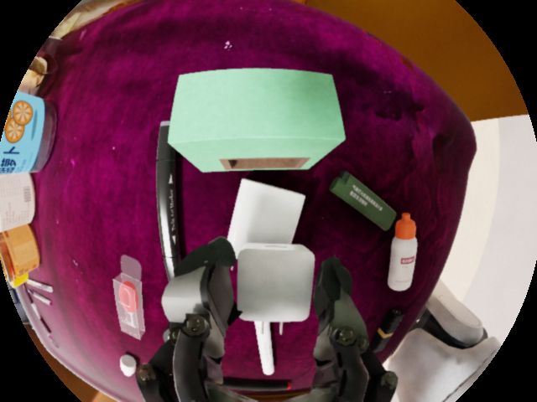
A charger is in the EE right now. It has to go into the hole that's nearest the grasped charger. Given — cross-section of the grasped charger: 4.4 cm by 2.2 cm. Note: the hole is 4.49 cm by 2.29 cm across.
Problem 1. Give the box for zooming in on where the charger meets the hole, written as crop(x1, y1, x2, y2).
crop(110, 70, 400, 360)
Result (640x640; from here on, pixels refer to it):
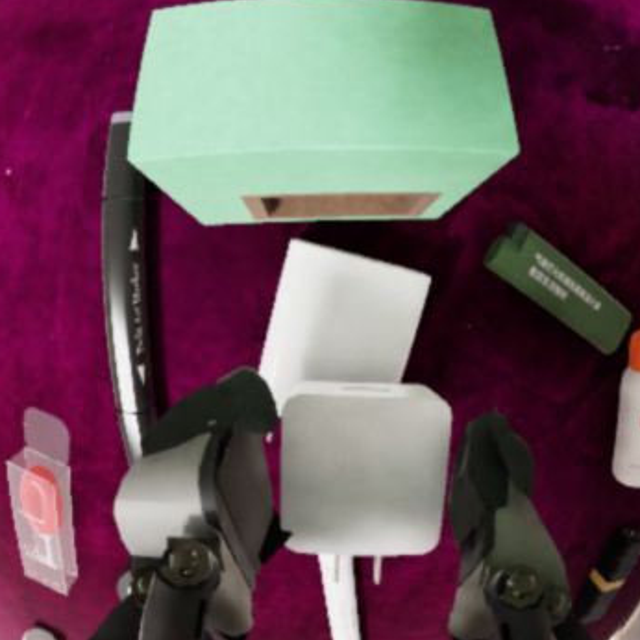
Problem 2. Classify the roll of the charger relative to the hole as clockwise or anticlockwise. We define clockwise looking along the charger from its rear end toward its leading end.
anticlockwise
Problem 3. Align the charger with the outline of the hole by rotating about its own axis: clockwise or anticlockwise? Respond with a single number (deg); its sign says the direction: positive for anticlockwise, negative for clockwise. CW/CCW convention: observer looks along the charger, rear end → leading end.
-4
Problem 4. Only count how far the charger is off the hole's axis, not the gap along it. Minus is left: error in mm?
5.3 mm
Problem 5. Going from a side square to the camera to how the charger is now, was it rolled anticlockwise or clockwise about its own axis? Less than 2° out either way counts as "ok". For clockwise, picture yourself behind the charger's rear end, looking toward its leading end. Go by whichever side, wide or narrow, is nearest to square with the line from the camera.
clockwise
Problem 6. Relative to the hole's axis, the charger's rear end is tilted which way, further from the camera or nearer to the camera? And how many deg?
0°
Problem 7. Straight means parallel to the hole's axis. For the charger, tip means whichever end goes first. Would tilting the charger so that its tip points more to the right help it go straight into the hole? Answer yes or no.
no
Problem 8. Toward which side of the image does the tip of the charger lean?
Right
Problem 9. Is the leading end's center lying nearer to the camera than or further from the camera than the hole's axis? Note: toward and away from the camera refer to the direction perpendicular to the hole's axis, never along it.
nearer
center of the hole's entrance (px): (340, 206)
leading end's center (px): (366, 389)
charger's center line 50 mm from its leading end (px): (358, 545)
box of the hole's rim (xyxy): [260, 195, 423, 217]
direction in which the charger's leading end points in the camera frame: [0.04, -1.00, 0.07]
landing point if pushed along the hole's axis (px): (358, 200)
